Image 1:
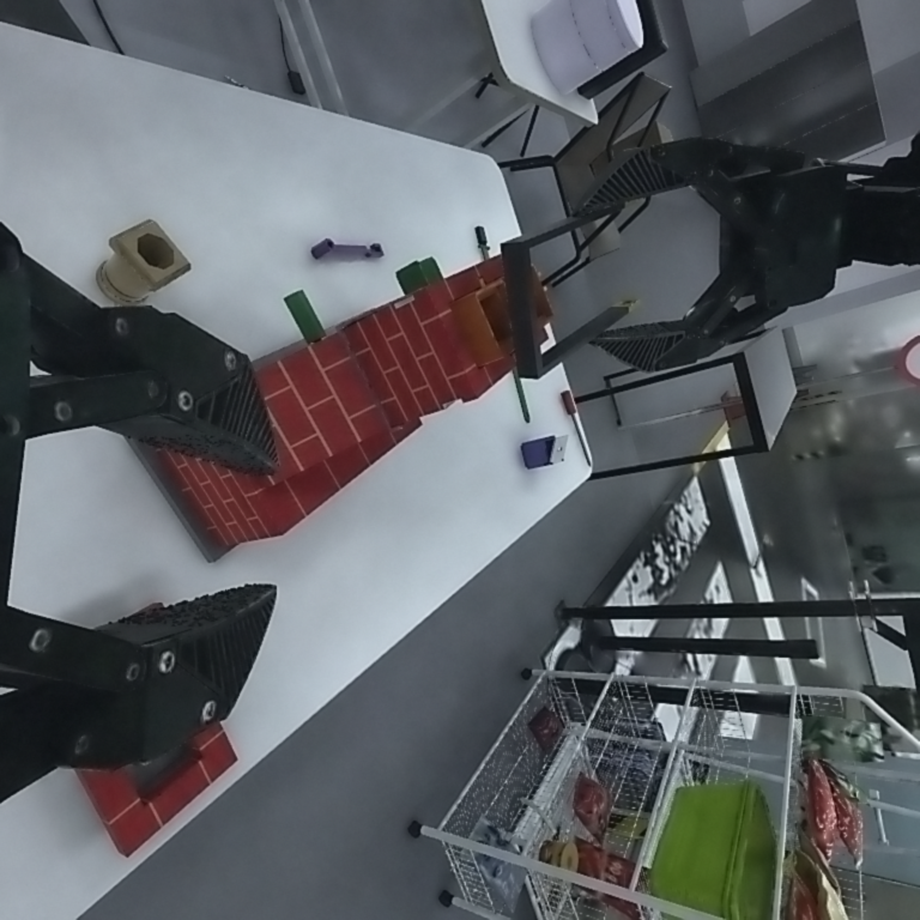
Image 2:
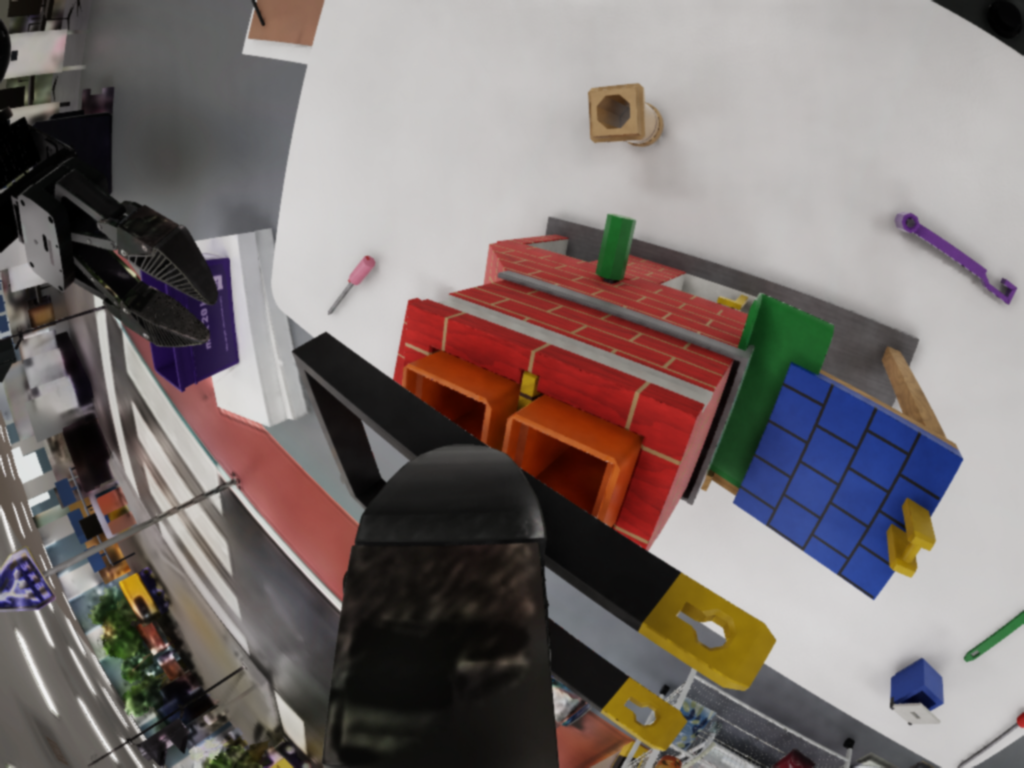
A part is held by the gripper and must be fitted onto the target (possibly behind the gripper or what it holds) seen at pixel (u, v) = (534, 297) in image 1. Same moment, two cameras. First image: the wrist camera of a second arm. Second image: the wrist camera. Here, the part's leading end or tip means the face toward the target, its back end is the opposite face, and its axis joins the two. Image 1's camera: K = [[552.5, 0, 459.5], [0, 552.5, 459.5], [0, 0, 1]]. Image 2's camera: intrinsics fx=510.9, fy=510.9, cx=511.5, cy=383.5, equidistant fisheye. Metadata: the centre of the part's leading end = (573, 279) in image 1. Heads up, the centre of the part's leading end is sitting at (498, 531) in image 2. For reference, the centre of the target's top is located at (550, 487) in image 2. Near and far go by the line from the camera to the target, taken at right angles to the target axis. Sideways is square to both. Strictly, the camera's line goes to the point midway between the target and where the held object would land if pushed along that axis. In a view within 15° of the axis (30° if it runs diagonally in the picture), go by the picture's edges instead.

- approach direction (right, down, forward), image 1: [-0.77, 0.19, 0.61]
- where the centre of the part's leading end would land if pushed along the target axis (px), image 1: (533, 296)
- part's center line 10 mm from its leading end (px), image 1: (587, 278)
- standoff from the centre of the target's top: 31 mm
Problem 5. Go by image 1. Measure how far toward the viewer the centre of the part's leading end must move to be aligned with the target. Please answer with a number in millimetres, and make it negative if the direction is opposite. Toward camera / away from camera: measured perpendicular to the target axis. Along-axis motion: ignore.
-1
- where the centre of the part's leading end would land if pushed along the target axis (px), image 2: (549, 485)
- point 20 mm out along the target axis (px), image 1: (559, 286)
